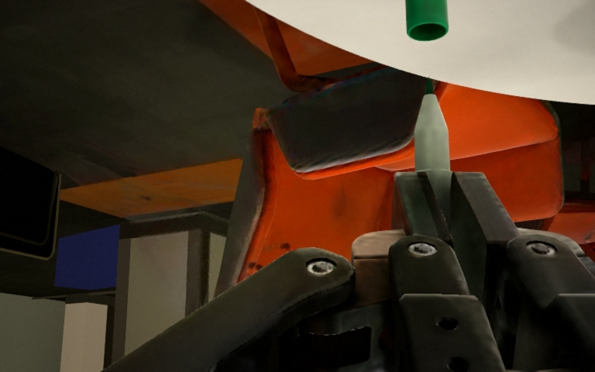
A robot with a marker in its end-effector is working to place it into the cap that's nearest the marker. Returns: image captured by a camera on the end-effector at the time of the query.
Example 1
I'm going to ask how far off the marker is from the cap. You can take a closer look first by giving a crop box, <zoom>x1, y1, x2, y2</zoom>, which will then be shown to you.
<zoom>320, 10, 520, 210</zoom>
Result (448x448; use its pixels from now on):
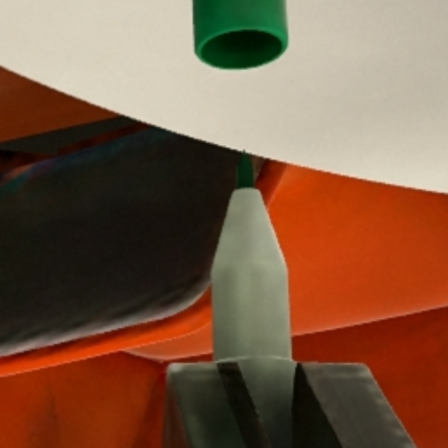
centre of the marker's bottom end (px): (244, 148)
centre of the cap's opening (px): (241, 49)
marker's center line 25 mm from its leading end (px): (252, 367)
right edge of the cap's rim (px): (282, 45)
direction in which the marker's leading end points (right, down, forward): [0.00, -0.98, 0.18]
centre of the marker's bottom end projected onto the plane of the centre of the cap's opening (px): (239, 41)
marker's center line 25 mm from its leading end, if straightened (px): (254, 362)
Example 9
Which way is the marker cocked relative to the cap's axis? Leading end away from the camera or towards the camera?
towards
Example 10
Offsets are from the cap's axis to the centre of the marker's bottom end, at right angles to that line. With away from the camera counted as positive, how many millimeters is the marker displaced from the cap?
-1.9 mm
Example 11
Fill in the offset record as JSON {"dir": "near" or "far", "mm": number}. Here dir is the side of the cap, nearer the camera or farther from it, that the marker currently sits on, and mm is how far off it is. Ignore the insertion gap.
{"dir": "near", "mm": 1.9}
